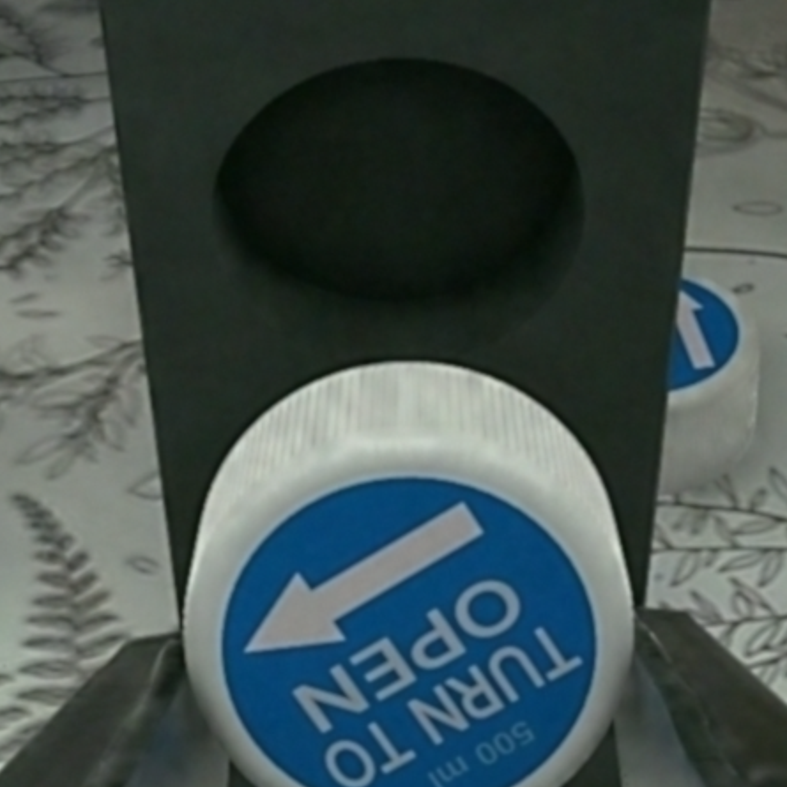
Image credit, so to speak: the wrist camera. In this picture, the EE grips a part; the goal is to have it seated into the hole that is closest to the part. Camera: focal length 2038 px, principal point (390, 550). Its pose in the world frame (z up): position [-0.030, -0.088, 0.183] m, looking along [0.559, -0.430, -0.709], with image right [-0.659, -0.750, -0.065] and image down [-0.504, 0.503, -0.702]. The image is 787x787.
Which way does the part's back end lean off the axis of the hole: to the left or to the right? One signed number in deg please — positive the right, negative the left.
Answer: -1

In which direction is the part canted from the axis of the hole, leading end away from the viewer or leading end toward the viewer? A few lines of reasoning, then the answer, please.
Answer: If it were straight, the part would be seen about 45° from end-on
It's seen about 23° from end-on
Its back end leans 45 - 23 = 22° toward the viewer, so its leading end points away from the viewer
So: Away

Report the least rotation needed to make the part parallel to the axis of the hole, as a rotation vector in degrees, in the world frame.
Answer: [-14, -17, 0]

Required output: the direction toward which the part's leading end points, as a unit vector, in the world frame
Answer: [0.71, -0.59, -0.38]

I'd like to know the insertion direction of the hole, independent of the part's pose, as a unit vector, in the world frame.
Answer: [0.77, -0.64, 0.00]

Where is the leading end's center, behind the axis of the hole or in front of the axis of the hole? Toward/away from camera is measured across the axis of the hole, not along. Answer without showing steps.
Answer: Behind

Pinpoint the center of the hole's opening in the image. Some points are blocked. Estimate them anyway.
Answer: (398, 221)

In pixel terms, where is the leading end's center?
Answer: (407, 559)

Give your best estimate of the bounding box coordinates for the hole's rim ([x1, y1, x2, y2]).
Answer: [210, 57, 584, 365]

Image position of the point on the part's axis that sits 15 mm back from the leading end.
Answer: (408, 648)

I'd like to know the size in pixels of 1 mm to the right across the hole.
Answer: 11.9

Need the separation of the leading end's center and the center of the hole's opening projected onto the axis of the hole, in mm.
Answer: 37.0 mm

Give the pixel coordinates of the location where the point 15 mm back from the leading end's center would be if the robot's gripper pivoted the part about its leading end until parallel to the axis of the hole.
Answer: (414, 718)

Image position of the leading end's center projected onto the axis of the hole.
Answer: (413, 531)

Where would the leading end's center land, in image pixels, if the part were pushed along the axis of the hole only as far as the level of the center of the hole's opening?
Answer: (393, 249)
